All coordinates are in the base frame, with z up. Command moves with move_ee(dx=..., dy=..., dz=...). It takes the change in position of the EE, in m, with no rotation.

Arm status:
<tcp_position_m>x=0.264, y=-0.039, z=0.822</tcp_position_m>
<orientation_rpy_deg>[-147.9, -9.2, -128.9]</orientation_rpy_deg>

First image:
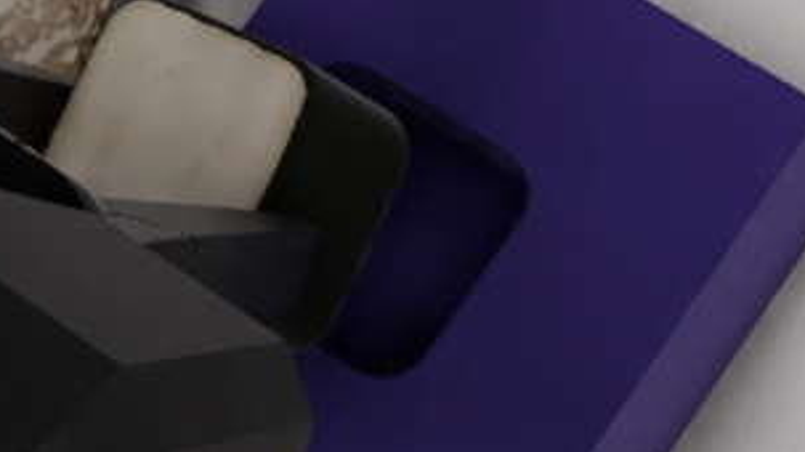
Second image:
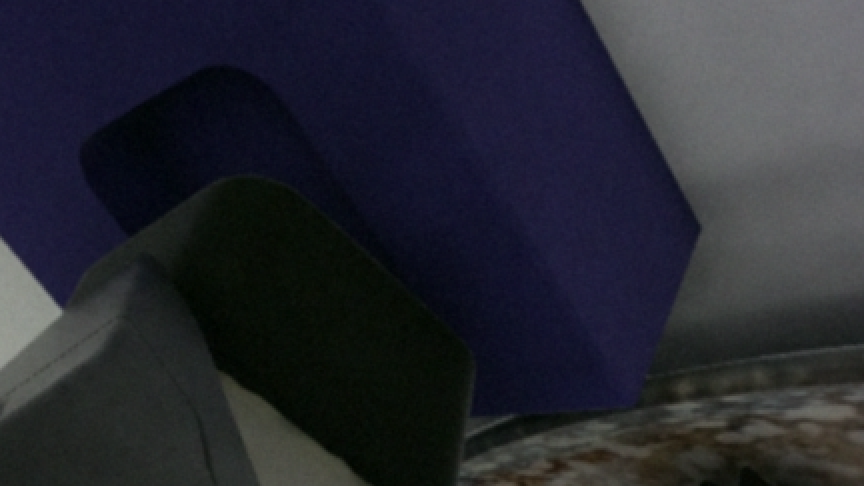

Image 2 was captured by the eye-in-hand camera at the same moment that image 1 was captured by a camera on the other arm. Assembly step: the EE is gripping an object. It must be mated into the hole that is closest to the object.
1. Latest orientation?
[-147.9, -9.2, -128.9]
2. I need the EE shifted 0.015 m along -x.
move_ee(dx=-0.015, dy=0.000, dz=0.000)
